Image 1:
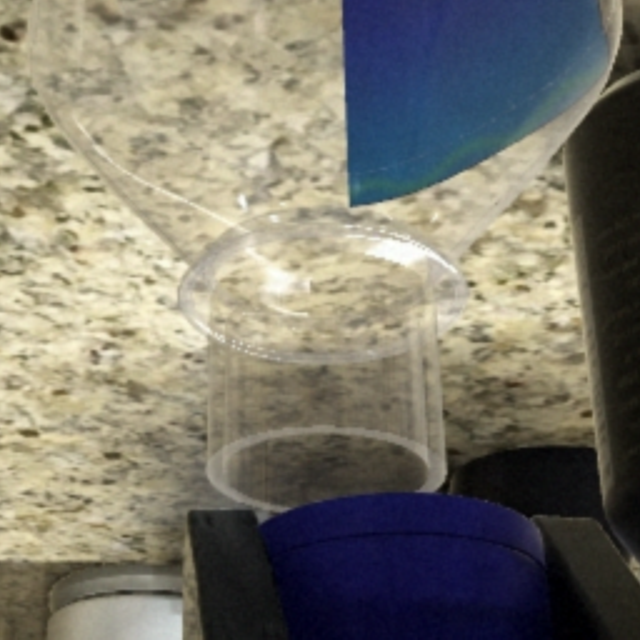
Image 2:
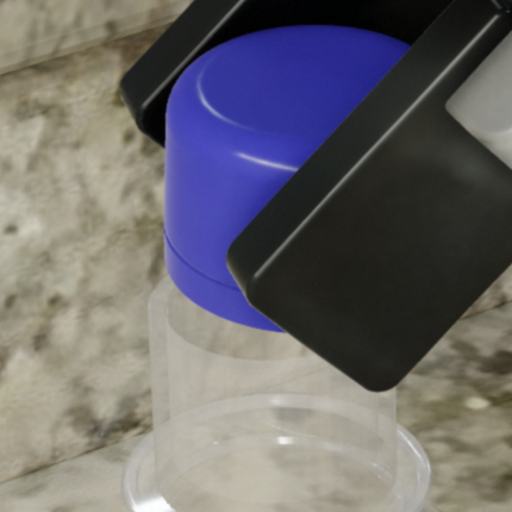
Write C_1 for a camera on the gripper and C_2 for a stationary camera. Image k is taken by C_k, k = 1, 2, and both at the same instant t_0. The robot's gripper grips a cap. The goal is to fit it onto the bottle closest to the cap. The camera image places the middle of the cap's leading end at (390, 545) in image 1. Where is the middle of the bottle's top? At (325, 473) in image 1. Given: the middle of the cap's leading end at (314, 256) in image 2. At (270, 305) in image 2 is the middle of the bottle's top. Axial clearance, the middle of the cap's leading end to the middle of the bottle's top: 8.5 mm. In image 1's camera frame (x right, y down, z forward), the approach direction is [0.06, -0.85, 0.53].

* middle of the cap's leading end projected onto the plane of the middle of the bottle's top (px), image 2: (316, 328)
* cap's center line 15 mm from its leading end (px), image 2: (313, 125)
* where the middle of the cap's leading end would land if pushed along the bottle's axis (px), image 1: (386, 467)
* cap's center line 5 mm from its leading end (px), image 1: (394, 593)
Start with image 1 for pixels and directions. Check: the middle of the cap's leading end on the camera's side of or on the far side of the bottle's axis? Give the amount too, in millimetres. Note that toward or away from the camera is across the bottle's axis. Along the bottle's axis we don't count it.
camera's side, 2 mm
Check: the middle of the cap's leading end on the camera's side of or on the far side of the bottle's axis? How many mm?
camera's side, 2 mm
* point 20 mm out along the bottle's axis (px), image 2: (264, 132)
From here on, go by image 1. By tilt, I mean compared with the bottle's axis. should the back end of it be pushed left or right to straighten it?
left
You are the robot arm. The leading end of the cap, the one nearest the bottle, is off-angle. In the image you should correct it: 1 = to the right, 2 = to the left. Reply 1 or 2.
1
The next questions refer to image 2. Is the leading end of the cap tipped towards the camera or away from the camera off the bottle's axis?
away
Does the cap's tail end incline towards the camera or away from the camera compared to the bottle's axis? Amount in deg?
towards, 2°
